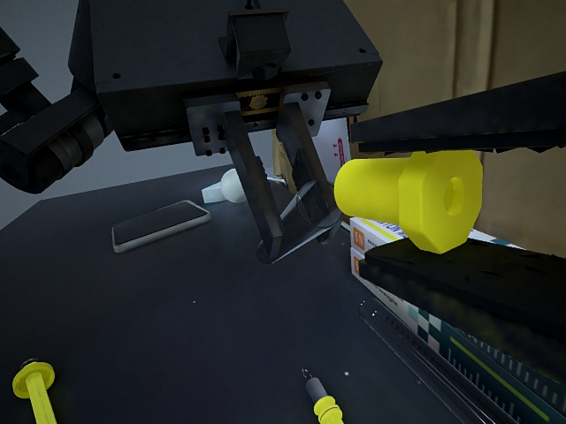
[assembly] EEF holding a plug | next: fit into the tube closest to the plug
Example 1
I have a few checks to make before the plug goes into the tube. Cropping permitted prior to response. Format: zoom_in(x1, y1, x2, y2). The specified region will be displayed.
zoom_in(240, 90, 460, 310)
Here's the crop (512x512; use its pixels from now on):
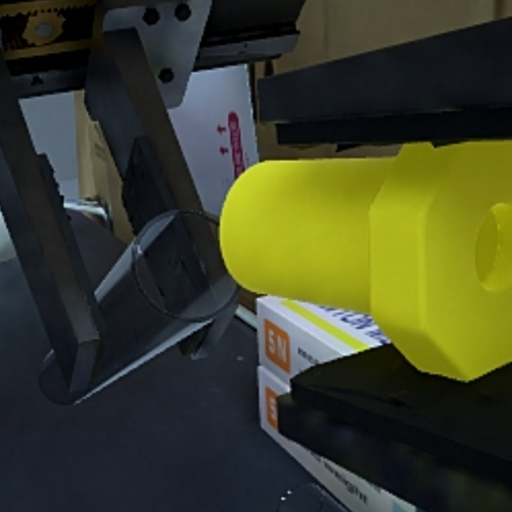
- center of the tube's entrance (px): (188, 264)
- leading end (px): (266, 227)
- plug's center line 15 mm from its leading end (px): (372, 236)
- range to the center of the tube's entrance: 11.8 cm
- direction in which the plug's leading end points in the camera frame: [-0.55, -0.13, 0.83]
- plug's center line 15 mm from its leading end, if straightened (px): (325, 180)
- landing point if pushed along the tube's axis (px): (195, 284)

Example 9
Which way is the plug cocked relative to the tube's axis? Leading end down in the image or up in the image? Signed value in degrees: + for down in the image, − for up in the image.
-19

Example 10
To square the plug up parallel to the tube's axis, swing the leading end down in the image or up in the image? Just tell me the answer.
down

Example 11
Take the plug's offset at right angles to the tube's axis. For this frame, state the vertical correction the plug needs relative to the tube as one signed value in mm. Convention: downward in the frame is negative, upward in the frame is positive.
+3.2 mm

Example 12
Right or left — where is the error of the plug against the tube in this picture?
Right

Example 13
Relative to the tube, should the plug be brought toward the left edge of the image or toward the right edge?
It should be brought toward the left edge.

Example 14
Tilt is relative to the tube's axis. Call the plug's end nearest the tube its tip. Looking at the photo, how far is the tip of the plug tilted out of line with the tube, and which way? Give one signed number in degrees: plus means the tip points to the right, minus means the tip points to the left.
-23°
